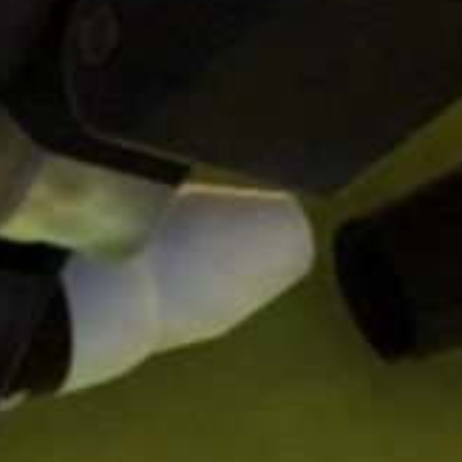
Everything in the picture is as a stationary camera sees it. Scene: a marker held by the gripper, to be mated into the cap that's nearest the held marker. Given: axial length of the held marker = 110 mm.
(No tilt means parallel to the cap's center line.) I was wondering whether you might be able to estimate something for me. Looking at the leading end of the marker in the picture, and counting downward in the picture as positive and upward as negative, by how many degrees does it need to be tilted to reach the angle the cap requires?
-8°
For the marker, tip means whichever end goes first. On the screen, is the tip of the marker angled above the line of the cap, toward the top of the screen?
No
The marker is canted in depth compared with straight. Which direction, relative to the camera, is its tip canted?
Away from the camera
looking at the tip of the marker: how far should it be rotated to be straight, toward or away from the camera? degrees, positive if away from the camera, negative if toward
-8°
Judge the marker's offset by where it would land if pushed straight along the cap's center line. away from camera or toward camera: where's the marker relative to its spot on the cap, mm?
away from camera, 1 mm
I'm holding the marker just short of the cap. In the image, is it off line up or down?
up
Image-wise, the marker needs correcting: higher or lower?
Lower
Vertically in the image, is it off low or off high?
High
